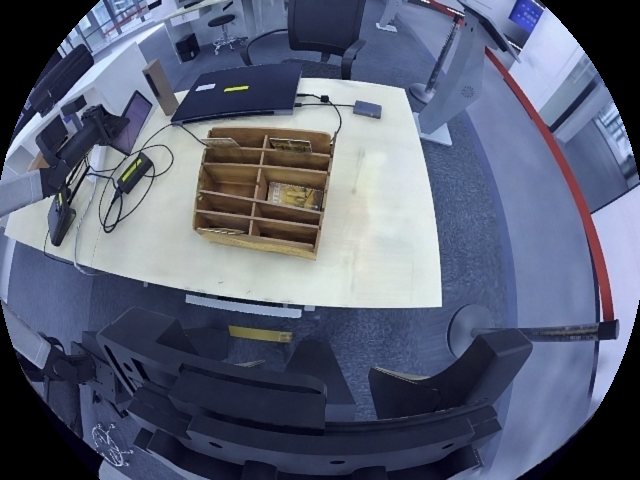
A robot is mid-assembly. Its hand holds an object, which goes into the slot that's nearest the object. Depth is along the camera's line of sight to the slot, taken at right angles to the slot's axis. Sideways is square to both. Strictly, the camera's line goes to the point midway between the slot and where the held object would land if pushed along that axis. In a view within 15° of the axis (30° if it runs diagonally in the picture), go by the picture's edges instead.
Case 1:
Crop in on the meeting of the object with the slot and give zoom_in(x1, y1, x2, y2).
zoom_in(80, 40, 220, 180)
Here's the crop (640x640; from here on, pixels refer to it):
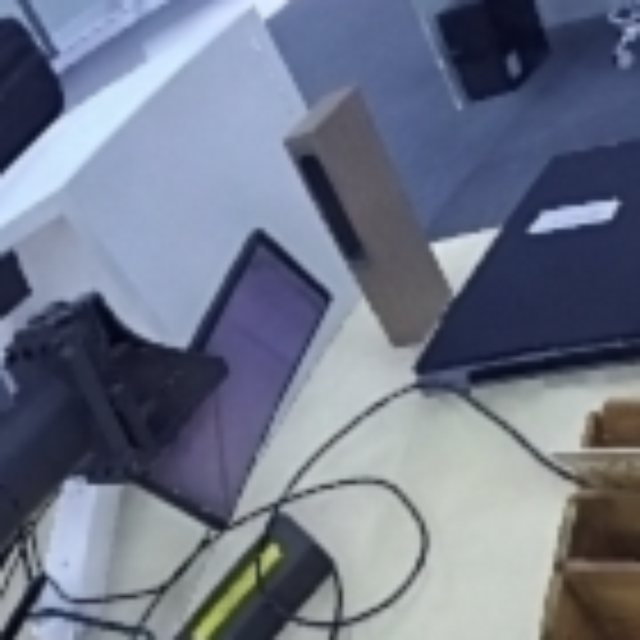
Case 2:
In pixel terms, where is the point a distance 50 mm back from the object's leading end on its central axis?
[257, 333]
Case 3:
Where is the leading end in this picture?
[295, 261]
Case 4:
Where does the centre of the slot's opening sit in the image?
[333, 209]
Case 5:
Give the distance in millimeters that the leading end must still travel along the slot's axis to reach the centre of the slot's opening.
Hard to tell at this size: roughly 24 to 97 mm. A closer look would help.
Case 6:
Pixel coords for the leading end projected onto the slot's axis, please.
[305, 245]
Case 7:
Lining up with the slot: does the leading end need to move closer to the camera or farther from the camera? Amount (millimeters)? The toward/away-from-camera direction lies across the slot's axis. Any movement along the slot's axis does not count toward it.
Unclear from this view: somewhere between 29.0 mm closer and 12.0 mm closer. A closer look or another angle would help.
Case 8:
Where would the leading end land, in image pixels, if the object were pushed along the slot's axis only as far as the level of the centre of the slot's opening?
[323, 225]
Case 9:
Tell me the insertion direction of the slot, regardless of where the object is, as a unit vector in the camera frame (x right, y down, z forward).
[0.04, -0.95, 0.31]
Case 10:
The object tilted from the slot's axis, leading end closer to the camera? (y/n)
yes
